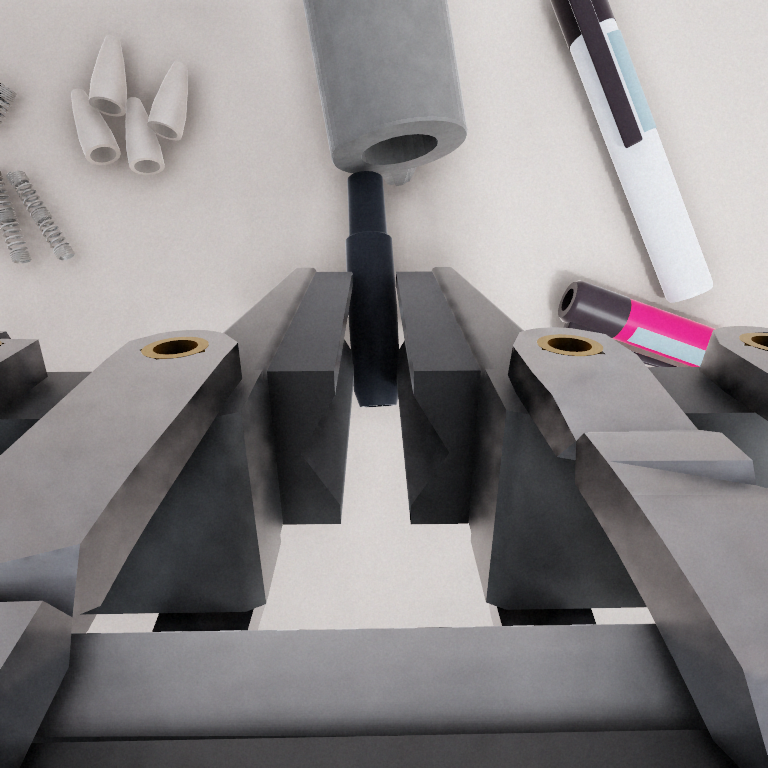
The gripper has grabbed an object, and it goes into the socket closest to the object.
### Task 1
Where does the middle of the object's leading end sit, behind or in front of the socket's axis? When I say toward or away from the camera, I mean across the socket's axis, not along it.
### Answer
Behind
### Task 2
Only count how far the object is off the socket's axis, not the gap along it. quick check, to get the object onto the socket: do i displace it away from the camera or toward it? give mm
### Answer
toward the camera, 8 mm
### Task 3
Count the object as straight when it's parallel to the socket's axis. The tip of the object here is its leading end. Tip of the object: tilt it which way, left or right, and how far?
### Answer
6° to the left
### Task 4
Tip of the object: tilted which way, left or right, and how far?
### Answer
6° to the right
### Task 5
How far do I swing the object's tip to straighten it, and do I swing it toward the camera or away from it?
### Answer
11°, toward the camera
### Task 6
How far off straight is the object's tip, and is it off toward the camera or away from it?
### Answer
11°, away from the camera
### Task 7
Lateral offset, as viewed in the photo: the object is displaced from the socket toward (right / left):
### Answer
Left
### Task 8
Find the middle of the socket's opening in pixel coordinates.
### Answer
(399, 150)
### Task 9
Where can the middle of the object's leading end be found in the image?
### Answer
(365, 179)
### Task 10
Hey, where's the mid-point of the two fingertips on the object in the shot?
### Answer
(374, 324)
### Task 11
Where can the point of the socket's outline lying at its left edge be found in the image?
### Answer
(361, 158)
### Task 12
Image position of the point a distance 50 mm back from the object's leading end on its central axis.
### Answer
(378, 403)
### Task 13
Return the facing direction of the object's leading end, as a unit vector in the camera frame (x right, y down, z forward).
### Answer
[-0.06, -0.99, 0.09]
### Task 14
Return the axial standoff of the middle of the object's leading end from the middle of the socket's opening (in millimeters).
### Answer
2 mm
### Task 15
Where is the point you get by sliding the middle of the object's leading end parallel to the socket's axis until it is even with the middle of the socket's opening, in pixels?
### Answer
(363, 169)
